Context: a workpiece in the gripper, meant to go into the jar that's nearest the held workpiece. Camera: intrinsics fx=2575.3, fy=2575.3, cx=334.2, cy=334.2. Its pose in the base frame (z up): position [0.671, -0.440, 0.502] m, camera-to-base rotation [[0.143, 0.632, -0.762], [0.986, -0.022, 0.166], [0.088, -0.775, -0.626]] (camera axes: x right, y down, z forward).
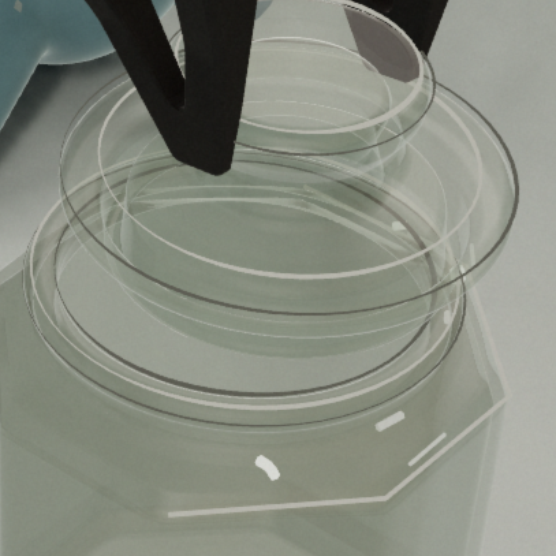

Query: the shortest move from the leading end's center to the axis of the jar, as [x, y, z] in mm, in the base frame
[1.8, -8.3, 0.0]
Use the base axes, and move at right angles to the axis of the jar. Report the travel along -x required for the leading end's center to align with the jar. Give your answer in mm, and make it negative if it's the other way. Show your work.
Move right ≈ -7.8 mm, along [0.17, 0.98, 0.00]
Move to the far side ≈ -3.2 mm, along [-0.98, 0.17, 0.00]
x: -7.8 × 0.17 + -3.2 × -0.98 = 1.8 mm
=> -1.8
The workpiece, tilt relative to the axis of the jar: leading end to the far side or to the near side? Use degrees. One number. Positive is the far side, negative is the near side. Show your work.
Leading end at (282, 247)
30 mm back along its center line: (293, 134)
If it were straight, that would be at (293, 133)
The difference has a component of 1.8 px to the near side
At about 2.73 px/mm, that's 1.8 / 2.73 = 0.7 mm
Its tail end leans asin(0.7 / 30) = 1° that way, so its leading end points to the far side
=> 1
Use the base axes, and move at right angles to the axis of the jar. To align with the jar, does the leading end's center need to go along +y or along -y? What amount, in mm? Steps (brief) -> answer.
Move right ≈ -7.8 mm, along [0.17, 0.98, 0.00]
Move to the far side ≈ -3.2 mm, along [-0.98, 0.17, 0.00]
y: -7.8 × 0.98 + -3.2 × 0.17 = -8.2 mm
=> -y, 8.2 mm
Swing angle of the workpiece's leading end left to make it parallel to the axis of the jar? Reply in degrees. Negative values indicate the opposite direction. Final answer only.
0
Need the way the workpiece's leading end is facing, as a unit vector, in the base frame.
[-0.02, 0.00, -1.00]
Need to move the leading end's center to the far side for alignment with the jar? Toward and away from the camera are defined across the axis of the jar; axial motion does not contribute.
No
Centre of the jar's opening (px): (243, 270)
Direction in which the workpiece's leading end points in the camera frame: [-0.09, 0.76, 0.64]
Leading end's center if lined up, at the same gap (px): (245, 253)
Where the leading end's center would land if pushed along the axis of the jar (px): (280, 264)
